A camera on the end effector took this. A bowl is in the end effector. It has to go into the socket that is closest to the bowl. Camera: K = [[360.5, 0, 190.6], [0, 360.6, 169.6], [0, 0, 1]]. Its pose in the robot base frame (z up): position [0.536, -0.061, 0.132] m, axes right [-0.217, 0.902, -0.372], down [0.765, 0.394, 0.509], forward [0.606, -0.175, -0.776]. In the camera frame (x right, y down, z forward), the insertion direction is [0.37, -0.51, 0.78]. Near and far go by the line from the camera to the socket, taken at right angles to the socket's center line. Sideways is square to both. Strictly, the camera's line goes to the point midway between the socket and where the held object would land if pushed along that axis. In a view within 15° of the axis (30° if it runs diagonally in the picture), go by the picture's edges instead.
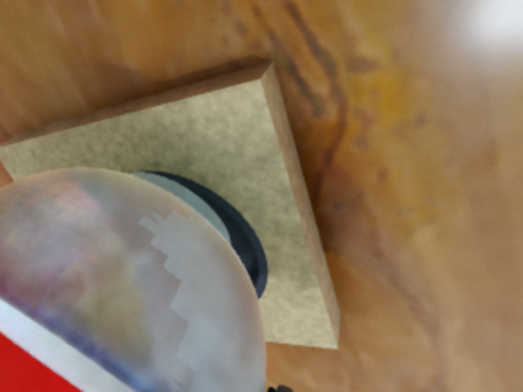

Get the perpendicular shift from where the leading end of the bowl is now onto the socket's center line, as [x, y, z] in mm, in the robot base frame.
[27.7, 3.4, 0.0]
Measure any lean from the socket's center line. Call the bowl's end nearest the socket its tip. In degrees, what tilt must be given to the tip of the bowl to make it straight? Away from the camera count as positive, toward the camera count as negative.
+14°
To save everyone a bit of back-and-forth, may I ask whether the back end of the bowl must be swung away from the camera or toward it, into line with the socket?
Toward
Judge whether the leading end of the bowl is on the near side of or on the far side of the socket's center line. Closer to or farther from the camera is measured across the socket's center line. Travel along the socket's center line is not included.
Near side
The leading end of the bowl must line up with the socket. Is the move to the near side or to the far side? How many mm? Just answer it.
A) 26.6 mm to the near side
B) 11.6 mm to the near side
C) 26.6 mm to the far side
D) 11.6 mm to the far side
C
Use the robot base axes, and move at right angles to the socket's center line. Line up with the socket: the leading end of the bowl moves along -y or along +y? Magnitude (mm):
+y, 3.4 mm
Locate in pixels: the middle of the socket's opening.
(174, 252)
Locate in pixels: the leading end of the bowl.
(171, 221)
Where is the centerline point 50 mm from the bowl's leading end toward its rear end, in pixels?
(96, 332)
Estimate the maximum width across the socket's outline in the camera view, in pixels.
173 px
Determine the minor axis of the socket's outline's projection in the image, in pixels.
111 px
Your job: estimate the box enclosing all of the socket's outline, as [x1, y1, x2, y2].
[101, 179, 258, 312]
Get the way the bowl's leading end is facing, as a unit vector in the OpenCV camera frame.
[0.47, -0.65, 0.60]
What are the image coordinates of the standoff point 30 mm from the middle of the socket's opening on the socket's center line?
(145, 301)
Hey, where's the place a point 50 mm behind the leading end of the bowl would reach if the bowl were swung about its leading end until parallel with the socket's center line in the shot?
(103, 321)
